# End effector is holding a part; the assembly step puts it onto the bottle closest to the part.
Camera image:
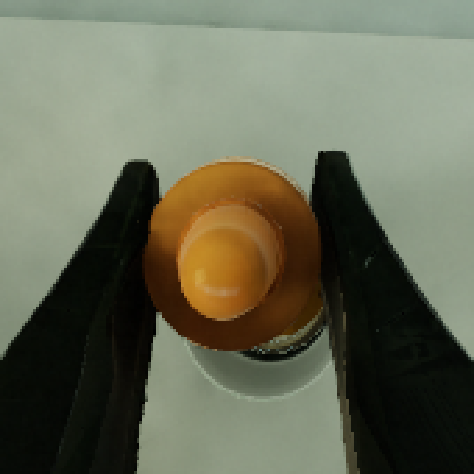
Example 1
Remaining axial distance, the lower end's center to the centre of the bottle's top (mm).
Hard to tell from nearly end-on: about 25 to 45 mm. A side view would settle it.
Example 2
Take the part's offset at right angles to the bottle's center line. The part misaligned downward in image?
No
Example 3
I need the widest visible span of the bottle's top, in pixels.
115
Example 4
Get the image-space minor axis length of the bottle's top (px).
104
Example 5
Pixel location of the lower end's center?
(236,242)
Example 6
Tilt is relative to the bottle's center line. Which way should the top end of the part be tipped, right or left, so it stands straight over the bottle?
It should be tipped right.
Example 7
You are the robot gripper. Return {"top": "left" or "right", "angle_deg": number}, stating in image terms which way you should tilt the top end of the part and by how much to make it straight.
{"top": "right", "angle_deg": 2.2}
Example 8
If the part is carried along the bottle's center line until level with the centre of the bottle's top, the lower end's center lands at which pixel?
(235,268)
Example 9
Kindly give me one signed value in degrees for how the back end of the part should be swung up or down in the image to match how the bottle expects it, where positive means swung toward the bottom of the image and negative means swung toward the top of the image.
-14.1°
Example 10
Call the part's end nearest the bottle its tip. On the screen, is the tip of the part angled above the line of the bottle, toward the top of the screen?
Yes
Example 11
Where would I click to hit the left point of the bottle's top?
(223,275)
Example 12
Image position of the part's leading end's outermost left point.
(153,240)
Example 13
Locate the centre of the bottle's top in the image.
(276,276)
